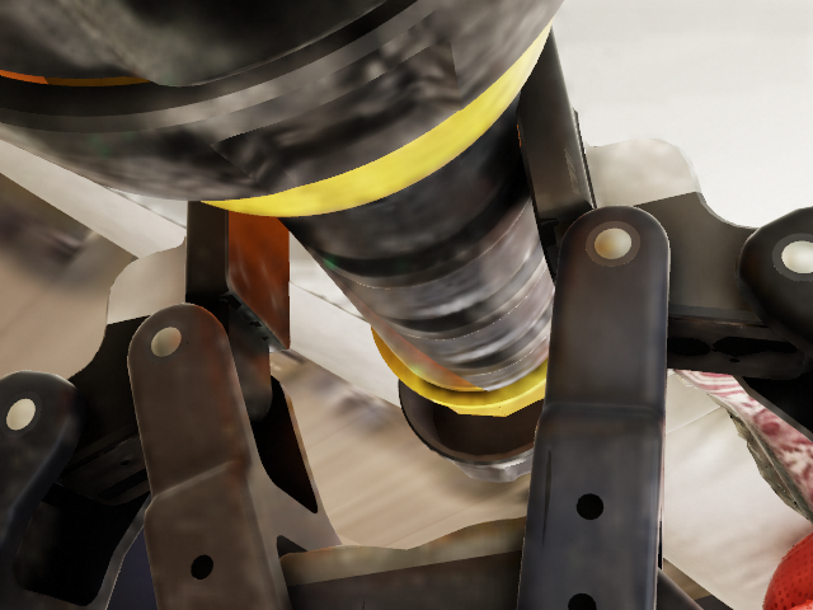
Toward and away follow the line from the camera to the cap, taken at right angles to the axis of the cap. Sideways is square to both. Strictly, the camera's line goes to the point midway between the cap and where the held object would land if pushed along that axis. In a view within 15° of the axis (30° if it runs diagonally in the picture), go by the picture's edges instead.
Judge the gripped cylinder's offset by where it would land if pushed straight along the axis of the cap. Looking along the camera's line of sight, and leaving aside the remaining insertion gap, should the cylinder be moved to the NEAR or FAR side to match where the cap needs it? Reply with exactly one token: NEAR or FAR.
NEAR
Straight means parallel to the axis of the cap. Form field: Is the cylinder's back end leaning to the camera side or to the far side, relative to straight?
The back end leans 11° to the camera side.
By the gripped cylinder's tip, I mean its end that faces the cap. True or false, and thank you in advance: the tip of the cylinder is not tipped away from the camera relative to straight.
False
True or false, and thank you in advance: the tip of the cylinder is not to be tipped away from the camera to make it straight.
True
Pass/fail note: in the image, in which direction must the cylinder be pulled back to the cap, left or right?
Left
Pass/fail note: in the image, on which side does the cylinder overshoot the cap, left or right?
Right
